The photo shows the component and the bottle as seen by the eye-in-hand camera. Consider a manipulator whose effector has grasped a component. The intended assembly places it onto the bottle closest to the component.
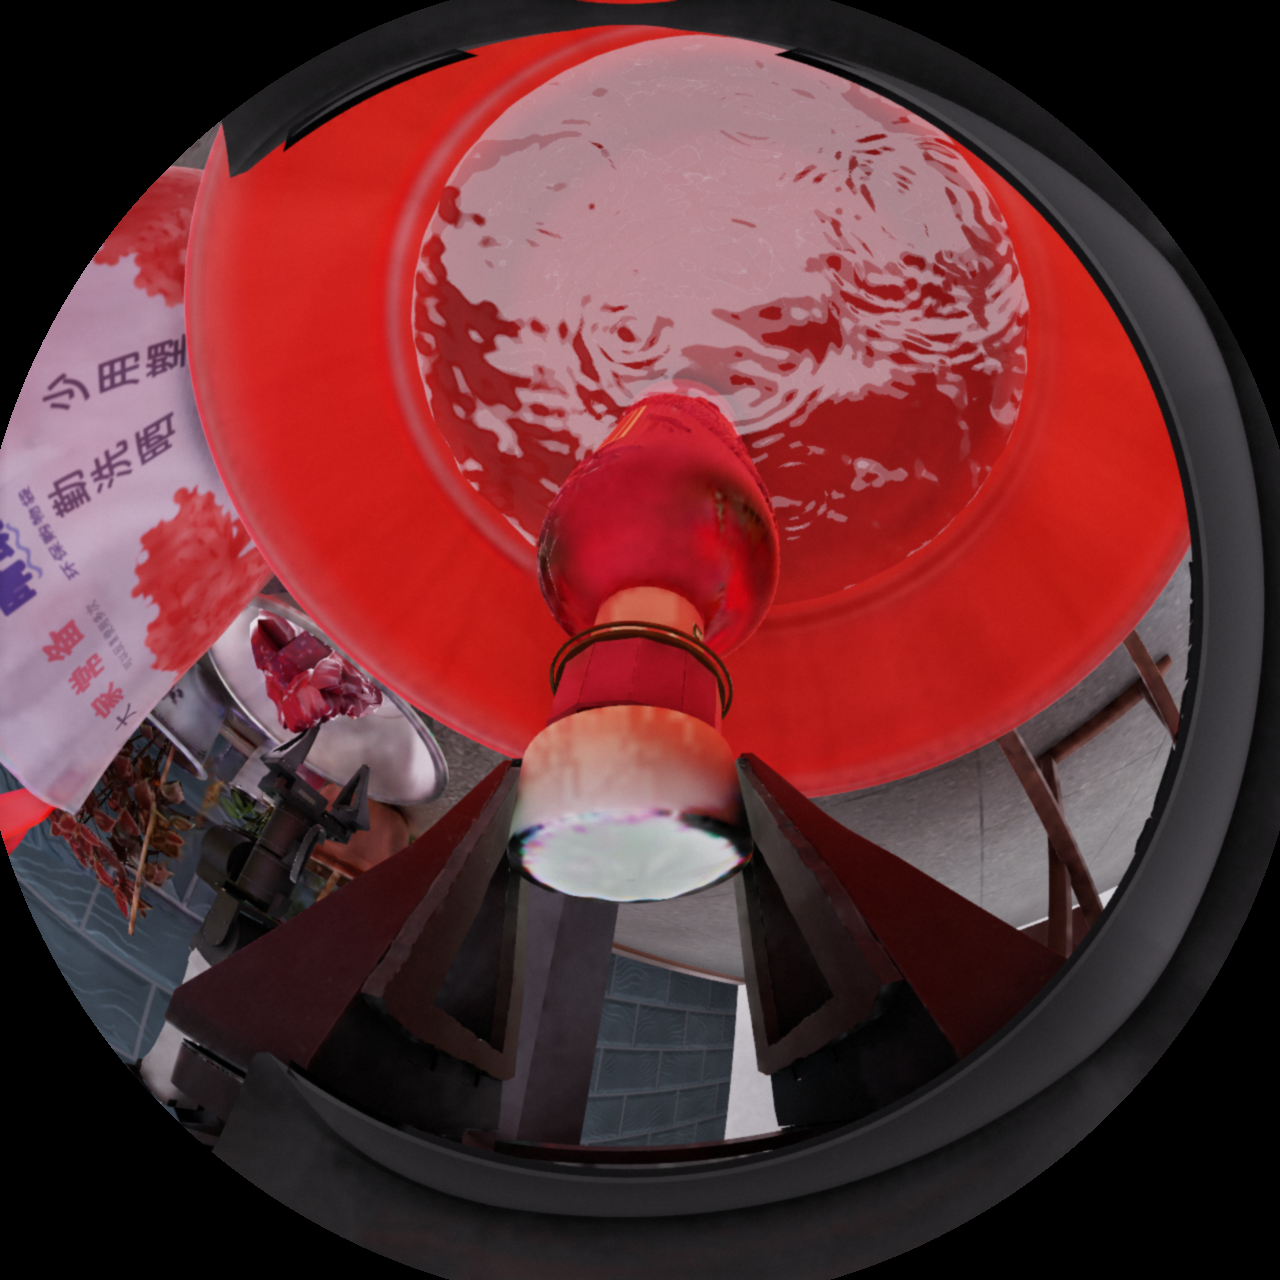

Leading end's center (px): (628, 773)
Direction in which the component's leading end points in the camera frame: [-0.03, -0.64, 0.77]
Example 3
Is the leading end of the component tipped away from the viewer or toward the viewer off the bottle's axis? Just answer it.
Away
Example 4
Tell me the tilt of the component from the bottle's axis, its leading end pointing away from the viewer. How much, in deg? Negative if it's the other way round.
4
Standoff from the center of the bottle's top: 4 mm
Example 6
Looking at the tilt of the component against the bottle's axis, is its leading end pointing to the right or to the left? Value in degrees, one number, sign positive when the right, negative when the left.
-8
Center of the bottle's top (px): (629, 758)
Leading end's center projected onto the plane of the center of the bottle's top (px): (630, 758)
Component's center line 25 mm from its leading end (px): (630, 881)
